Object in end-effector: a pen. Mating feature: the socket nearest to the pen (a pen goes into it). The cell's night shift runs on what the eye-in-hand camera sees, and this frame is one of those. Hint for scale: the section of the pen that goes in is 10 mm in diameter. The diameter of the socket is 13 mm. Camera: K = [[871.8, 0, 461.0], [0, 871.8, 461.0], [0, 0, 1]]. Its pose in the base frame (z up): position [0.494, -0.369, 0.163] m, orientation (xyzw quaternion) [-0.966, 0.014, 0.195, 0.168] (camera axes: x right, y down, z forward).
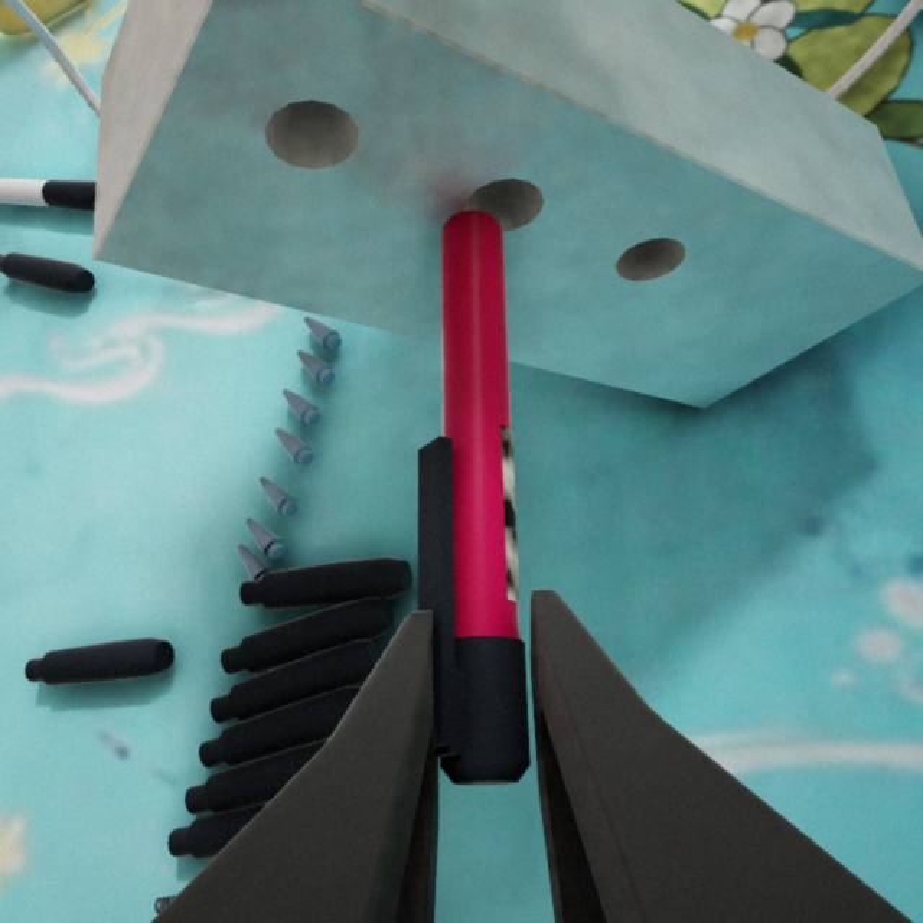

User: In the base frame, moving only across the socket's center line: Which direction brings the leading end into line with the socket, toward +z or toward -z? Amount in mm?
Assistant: 0.5 mm -z
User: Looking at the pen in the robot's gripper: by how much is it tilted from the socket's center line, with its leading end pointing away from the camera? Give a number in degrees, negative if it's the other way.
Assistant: 1
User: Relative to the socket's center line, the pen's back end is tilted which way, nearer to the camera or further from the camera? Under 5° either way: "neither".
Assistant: neither
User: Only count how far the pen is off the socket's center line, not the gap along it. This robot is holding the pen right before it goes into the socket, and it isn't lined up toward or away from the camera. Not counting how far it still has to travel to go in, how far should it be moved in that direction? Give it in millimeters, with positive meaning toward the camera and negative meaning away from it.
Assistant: +1.0 mm
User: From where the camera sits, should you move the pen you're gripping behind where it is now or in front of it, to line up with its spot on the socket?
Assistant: In front
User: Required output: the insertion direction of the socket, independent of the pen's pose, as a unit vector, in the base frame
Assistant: [-0.17, 0.98, 0.00]
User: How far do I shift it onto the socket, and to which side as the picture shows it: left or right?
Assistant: 5.7 mm to the right
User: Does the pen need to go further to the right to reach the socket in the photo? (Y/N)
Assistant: Y
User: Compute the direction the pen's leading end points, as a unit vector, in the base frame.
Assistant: [-0.08, 1.00, -0.05]
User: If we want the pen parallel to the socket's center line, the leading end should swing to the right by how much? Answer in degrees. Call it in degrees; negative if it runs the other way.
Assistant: -6
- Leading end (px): (471, 228)
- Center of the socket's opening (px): (504, 206)
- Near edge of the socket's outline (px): (500, 179)
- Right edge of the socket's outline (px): (544, 199)
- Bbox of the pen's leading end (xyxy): [441, 208, 502, 247]
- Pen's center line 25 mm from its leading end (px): (475, 364)
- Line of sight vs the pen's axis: 52°
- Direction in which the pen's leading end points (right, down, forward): [-0.02, -0.92, 0.40]
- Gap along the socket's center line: 2.3 mm
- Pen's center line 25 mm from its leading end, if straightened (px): (493, 363)
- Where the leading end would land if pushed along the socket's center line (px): (469, 217)
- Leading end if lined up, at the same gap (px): (506, 218)
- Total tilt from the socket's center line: 6°
